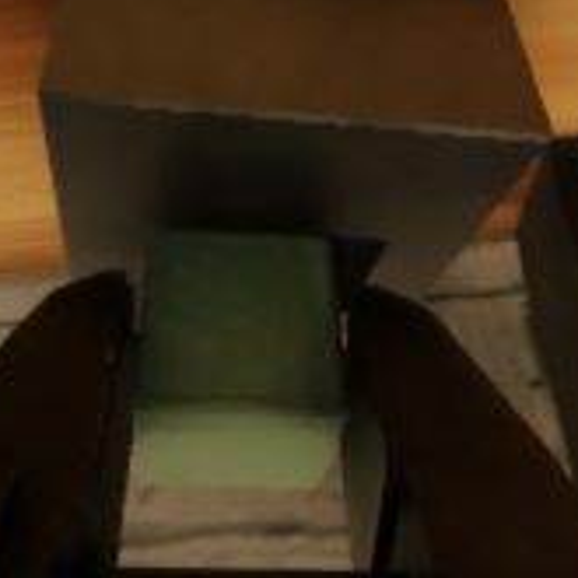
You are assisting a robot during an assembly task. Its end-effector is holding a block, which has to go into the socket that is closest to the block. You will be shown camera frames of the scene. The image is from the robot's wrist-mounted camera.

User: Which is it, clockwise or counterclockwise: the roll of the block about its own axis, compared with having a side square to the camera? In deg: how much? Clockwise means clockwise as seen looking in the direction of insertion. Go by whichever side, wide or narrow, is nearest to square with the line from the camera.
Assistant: 3.8 degrees clockwise

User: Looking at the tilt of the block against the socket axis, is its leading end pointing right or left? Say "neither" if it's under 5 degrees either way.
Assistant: neither

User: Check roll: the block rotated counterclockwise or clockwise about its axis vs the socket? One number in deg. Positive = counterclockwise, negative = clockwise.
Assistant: 3.0

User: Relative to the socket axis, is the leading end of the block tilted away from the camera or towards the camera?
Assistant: away

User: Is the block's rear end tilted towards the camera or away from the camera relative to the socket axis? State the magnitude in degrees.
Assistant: 8.6 degrees towards

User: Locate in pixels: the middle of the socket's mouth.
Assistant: (281, 275)

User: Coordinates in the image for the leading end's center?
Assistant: (235, 278)

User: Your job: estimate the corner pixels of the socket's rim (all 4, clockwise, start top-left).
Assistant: (203, 227), (390, 240), (344, 313), (190, 304)

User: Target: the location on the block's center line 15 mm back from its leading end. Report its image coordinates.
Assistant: (234, 357)

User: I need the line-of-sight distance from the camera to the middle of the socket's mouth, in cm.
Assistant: 12.6 cm

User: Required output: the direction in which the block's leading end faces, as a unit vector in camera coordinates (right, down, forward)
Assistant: [0.00, -0.69, 0.72]

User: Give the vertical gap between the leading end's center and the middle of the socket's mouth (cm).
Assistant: 0.22

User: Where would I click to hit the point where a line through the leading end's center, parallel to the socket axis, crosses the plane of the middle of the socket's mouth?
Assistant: (235, 267)

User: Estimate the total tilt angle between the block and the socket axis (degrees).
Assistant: 8.6
